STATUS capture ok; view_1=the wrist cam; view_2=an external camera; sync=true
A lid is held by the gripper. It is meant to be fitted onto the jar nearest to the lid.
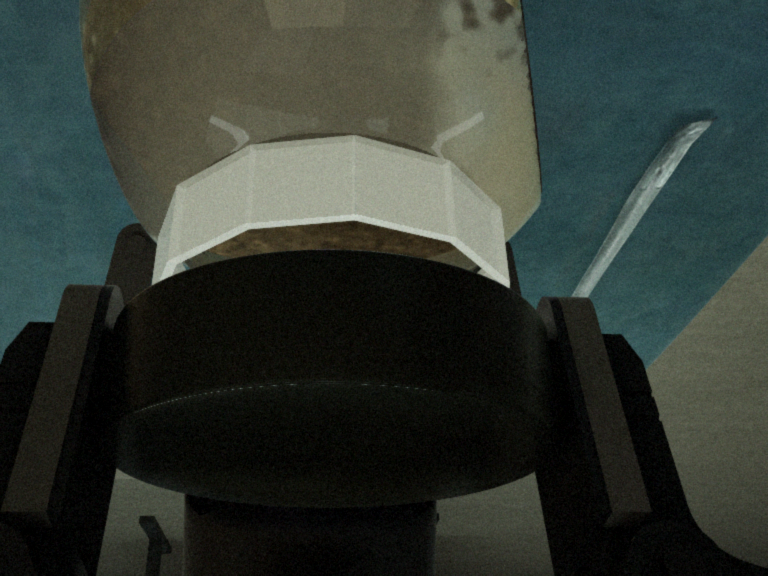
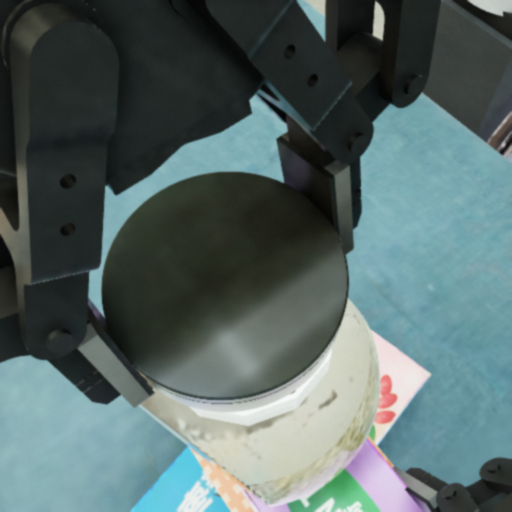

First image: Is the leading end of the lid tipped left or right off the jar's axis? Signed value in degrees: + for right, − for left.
1
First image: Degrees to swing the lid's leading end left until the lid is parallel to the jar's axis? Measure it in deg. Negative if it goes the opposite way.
1
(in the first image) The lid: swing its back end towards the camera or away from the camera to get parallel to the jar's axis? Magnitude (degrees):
Towards, 4 deg
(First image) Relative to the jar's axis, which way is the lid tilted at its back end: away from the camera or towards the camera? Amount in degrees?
Away, 4 deg
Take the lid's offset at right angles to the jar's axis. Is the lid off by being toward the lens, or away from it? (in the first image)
Toward the lens, 3.6 mm.
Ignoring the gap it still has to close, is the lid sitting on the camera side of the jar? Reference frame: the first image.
Yes
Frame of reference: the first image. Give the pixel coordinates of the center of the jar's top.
[333, 319]
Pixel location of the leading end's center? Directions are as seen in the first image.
[333, 352]
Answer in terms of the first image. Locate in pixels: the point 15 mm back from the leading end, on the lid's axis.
[332, 447]
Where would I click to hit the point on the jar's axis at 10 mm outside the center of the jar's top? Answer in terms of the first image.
[333, 376]
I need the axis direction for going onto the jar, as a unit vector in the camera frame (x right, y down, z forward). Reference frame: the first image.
[-0.03, -0.86, 0.51]
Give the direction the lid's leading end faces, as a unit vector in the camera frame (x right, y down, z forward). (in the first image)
[-0.02, -0.89, 0.45]
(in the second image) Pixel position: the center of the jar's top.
[239, 316]
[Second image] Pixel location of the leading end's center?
[229, 297]
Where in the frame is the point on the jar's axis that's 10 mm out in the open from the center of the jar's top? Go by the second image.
[236, 302]
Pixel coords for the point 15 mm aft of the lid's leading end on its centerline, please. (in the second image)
[225, 276]
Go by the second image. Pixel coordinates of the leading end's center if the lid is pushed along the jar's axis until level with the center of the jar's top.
[231, 307]
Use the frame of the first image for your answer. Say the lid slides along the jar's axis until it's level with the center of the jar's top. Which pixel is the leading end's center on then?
[333, 308]
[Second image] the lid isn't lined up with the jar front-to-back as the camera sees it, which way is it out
back, away from the camera
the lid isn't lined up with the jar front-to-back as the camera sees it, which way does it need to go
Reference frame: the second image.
forward, toward the camera
